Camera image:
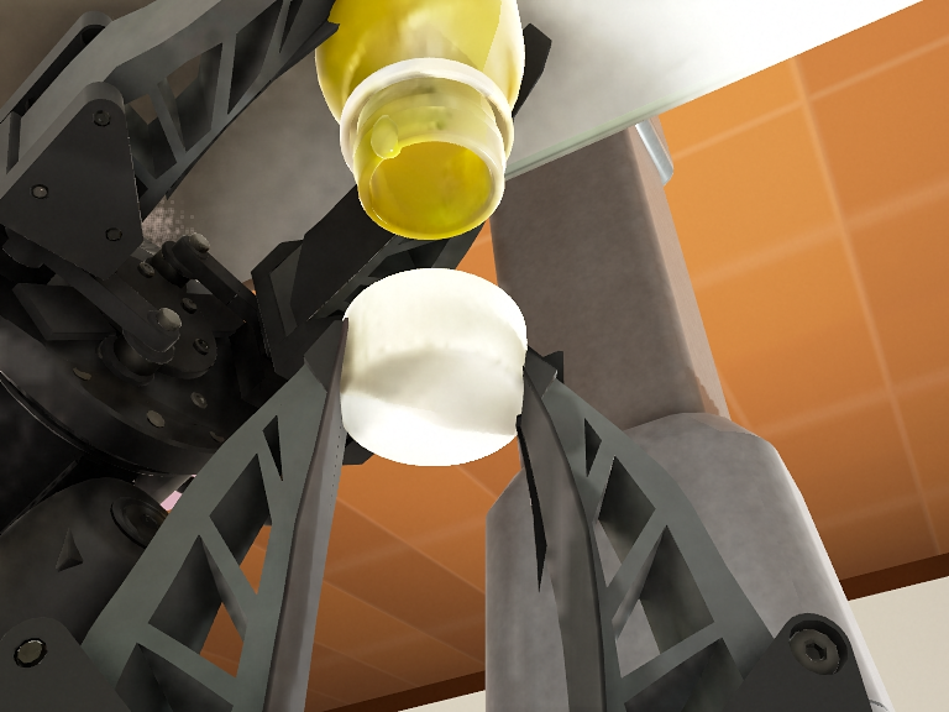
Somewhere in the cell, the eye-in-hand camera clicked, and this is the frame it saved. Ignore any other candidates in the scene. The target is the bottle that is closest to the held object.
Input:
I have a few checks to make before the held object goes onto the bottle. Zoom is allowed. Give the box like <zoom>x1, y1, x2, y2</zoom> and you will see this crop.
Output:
<zoom>180, 100, 680, 600</zoom>
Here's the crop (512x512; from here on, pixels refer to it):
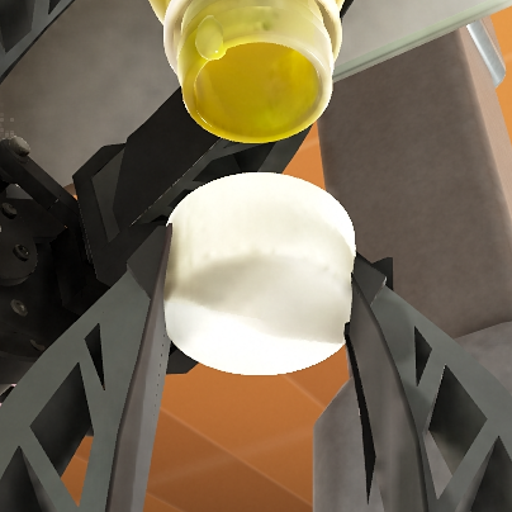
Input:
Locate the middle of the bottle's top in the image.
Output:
(254,92)
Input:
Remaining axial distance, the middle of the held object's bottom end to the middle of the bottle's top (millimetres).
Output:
23.7 mm
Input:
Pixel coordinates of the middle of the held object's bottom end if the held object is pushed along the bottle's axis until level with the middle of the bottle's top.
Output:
(251,137)
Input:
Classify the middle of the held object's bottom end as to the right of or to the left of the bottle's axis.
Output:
left
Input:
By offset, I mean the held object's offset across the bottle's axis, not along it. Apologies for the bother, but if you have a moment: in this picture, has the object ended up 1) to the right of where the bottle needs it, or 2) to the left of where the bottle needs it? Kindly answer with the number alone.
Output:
2
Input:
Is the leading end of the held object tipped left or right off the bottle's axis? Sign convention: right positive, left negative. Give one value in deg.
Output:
3
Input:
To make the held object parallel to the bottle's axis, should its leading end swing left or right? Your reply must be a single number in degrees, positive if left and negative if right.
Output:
3
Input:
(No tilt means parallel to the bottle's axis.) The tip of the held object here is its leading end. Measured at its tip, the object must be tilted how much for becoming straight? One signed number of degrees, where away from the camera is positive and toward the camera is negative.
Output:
-7°
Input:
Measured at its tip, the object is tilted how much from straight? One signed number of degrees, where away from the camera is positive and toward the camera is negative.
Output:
+7°
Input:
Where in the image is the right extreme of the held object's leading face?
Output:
(354,238)
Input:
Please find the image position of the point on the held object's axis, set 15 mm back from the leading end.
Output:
(259,311)
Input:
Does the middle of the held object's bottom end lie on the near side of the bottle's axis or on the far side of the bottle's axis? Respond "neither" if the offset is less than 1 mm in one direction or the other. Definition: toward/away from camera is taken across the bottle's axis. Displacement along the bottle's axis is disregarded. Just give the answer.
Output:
far side
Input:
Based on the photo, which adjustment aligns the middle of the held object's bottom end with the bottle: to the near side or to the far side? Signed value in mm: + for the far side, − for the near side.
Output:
-11.1
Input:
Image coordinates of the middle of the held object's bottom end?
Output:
(259,241)
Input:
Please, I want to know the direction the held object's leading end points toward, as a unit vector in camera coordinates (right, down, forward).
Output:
[-0.03, -0.73, 0.68]
